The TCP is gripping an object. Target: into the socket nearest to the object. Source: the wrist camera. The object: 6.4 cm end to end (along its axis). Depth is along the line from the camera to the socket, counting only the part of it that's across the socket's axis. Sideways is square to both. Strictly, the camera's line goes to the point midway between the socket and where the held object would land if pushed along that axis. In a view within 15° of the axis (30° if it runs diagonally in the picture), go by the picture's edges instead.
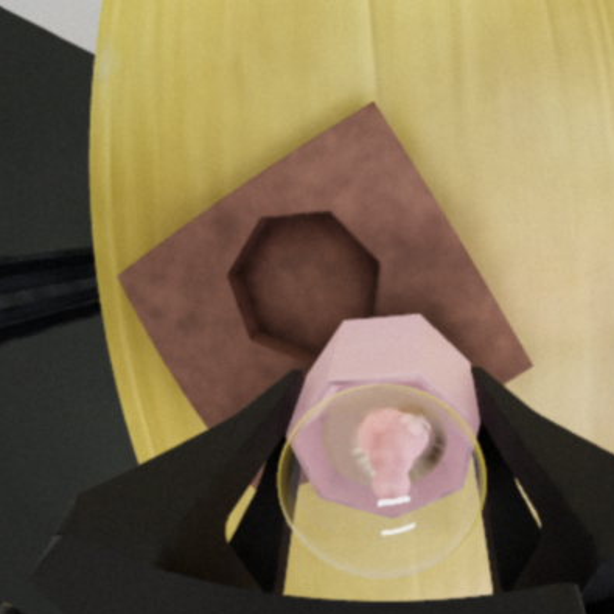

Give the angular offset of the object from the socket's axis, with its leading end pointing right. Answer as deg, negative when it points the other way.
-2
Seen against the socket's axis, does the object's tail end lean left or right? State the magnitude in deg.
2 degrees right
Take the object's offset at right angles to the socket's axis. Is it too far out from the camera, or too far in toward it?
Too far out from the camera, 11.6 mm.
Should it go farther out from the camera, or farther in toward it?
Farther in toward the camera, 11.6 mm.
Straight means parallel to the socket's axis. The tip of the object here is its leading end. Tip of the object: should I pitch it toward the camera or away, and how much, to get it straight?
Away, 3°
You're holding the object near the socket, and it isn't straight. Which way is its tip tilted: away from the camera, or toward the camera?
toward
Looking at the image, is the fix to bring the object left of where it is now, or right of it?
The fix is to bring it left.
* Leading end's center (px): [389, 385]
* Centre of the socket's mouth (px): [302, 287]
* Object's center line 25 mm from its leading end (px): [387, 431]
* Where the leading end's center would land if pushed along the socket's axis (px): [390, 367]
